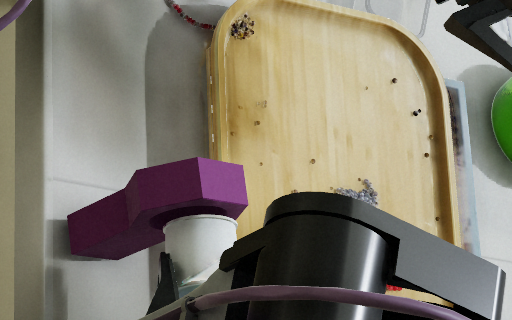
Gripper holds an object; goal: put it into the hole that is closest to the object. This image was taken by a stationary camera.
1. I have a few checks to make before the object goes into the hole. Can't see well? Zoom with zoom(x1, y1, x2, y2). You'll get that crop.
zoom(120, 140, 300, 320)
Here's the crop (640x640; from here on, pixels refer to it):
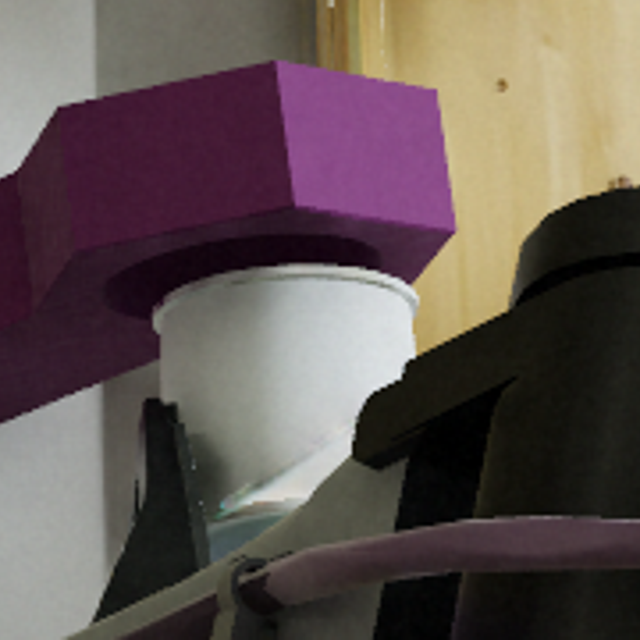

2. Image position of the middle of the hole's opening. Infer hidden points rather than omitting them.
(241, 278)

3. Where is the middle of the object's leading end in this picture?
(284, 305)

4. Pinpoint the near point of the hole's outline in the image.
(235, 237)

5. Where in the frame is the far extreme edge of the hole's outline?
(247, 318)

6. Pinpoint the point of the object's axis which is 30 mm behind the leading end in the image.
(293, 462)

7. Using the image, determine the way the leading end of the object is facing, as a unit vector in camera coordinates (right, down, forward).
[-0.06, -0.94, 0.33]

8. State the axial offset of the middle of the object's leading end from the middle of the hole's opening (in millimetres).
3.2 mm

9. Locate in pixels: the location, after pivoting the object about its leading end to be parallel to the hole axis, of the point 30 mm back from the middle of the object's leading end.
(305, 462)

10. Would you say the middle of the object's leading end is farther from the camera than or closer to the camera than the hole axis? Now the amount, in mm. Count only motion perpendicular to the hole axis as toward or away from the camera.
Can't tell exactly from this view: somewhere between 5.0 mm farther and 15.0 mm farther. I'd look again from closer, or from another side.

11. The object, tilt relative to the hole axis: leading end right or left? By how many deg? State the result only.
Right, 4°

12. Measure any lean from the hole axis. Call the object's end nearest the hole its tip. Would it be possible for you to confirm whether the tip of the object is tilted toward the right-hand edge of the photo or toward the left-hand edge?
It is tilted toward the right-hand edge.

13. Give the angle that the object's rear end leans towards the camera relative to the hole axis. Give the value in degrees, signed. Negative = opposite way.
1
